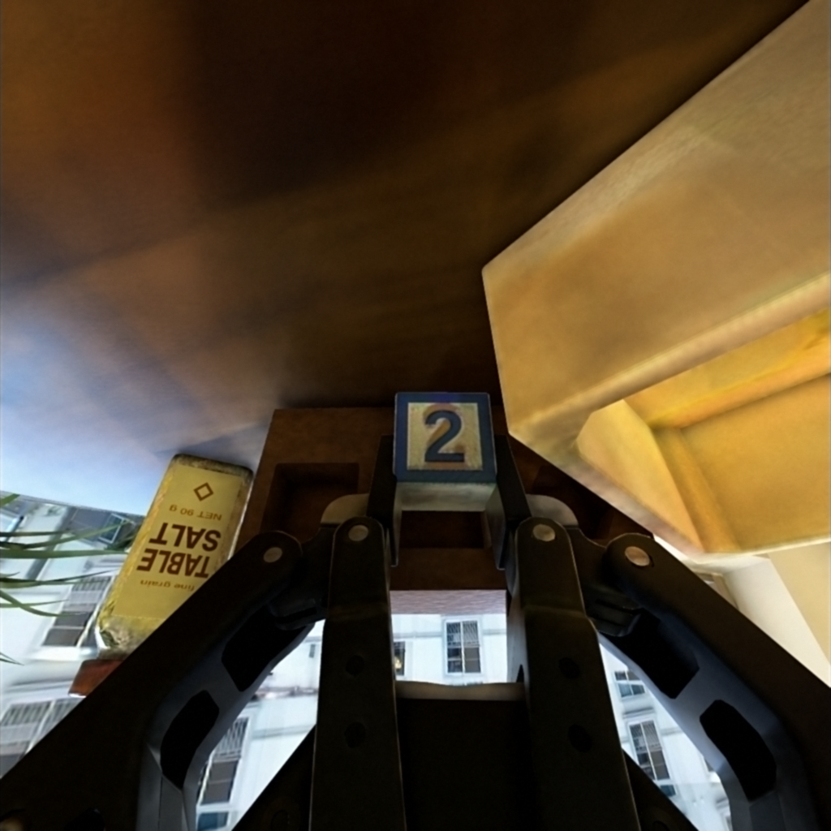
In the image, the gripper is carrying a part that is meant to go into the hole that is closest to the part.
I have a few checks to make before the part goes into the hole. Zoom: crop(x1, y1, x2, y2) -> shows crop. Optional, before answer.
crop(320, 380, 570, 630)
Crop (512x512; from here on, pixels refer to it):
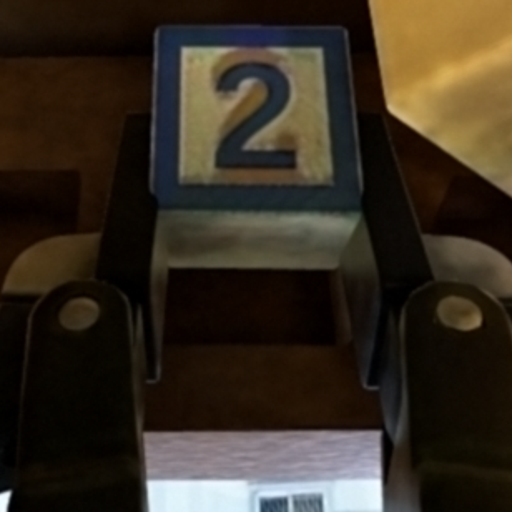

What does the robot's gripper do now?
Swing the part's back end 9° away from the camera, pivoting on its leading end. Move the part 8.1 mm towards the camera. Then slide it straight in.
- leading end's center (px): [248, 184]
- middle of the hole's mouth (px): [247, 249]
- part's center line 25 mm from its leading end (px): [254, 126]
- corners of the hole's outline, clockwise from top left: [157, 167], [330, 165], [352, 344], [150, 346]
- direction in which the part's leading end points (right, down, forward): [0.02, 0.47, 0.88]
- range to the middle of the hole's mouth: 14.6 cm
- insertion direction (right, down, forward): [0.03, 0.61, 0.79]
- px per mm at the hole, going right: 5.5
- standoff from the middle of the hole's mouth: 9.6 mm
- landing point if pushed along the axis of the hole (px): [247, 209]
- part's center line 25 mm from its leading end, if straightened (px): [253, 103]
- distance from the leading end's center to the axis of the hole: 8.1 mm
